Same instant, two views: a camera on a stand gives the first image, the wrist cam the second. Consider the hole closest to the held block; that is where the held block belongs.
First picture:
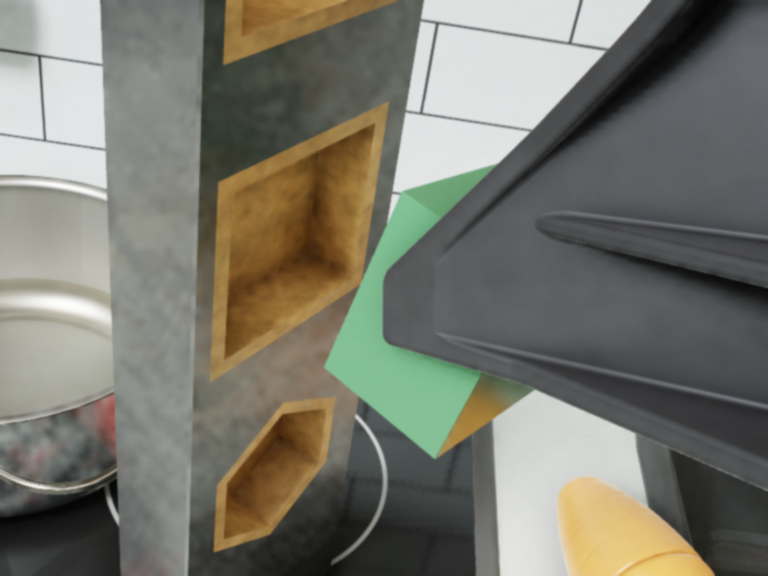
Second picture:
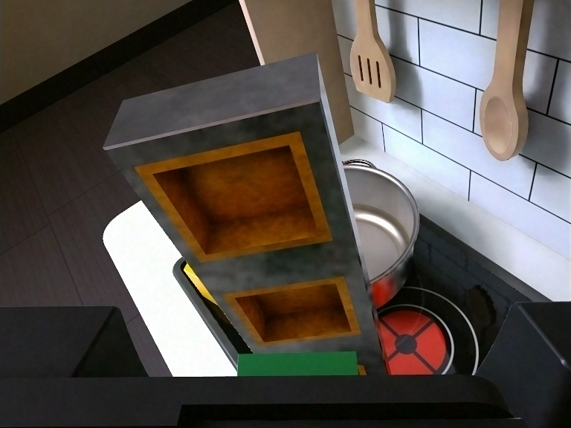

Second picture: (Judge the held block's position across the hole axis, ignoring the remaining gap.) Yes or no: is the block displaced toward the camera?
Yes
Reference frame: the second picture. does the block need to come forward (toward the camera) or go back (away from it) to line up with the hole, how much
back, 9 mm
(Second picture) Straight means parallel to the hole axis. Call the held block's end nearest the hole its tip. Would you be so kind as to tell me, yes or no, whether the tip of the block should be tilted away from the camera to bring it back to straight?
Yes
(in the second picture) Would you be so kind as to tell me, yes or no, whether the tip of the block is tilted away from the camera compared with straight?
No
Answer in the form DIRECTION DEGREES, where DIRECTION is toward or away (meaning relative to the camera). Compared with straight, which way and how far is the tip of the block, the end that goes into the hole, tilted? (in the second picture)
toward 7
